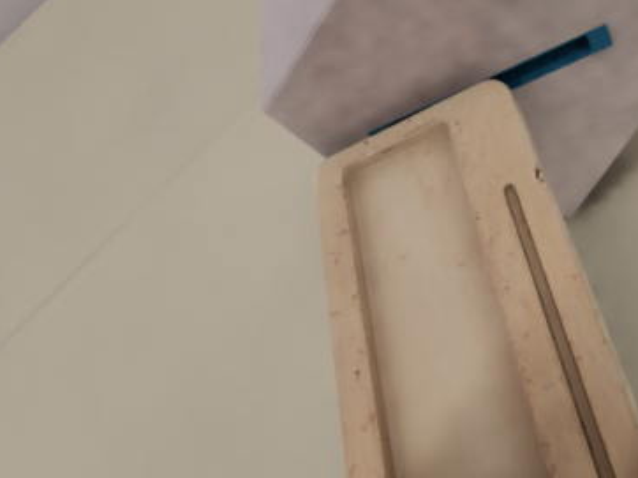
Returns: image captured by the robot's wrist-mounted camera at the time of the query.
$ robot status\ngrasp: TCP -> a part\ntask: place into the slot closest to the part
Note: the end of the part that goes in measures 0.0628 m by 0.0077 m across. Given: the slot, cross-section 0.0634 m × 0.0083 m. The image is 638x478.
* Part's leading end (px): (408, 126)
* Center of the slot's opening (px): (485, 90)
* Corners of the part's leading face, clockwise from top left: (318, 161), (492, 75), (502, 89), (333, 171)
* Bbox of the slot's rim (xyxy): [384, 34, 593, 139]
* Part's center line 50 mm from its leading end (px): (447, 291)
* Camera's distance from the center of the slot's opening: 16.3 cm
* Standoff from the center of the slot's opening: 4.4 mm
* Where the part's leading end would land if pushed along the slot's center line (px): (405, 114)
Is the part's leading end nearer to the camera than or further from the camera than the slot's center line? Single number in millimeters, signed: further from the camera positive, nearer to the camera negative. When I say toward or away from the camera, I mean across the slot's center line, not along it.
1.5
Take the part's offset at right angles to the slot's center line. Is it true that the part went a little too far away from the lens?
Yes
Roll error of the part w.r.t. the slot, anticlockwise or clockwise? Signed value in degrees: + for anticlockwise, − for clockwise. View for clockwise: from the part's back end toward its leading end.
1
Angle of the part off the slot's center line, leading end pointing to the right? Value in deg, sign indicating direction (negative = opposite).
-2
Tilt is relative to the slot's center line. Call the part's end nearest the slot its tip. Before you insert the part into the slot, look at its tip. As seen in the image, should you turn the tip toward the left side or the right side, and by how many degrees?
The right side, 2 degrees
